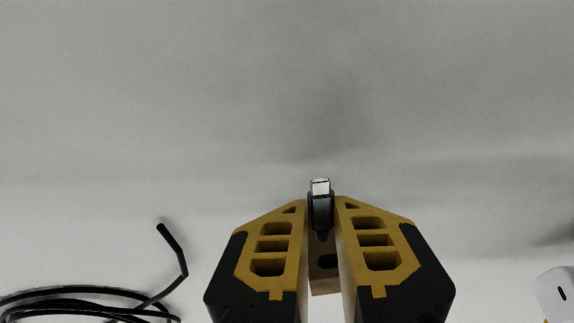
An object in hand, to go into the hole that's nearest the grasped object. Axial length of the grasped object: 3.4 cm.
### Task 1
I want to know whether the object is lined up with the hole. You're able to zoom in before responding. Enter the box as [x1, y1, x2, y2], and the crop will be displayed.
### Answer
[270, 170, 400, 300]
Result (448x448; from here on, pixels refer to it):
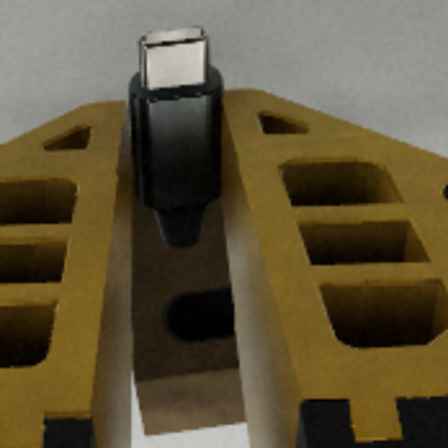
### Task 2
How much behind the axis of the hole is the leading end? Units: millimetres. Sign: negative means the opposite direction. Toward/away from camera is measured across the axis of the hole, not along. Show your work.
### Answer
Leading end at (181, 236), hole at (209, 314)
Gap along the axis ≈ 28.0 mm
Pushed straight in, it lands at (189, 319)
Its miss has a component of 3.7 px toward the viewer
Scale that way ≈ 6.49 px/mm
Offset = 3.7 / 6.49 = 0.6 mm
So: -0.6
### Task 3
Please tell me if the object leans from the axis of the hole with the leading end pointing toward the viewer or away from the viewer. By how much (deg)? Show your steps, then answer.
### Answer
Leading end at (181, 236)
30 mm back along its center line: (174, 62)
If it were straight, that would be at (170, 119)
The difference has a component of 61.1 px away from the viewer
At about 7.45 px/mm, that's 61.1 / 7.45 = 8.2 mm
Its tail end leans asin(8.2 / 30) = 16° that way, so its leading end points toward the viewer
So: 16° toward
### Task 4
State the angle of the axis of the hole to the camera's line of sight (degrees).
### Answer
22
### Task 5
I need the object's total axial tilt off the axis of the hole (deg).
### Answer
16
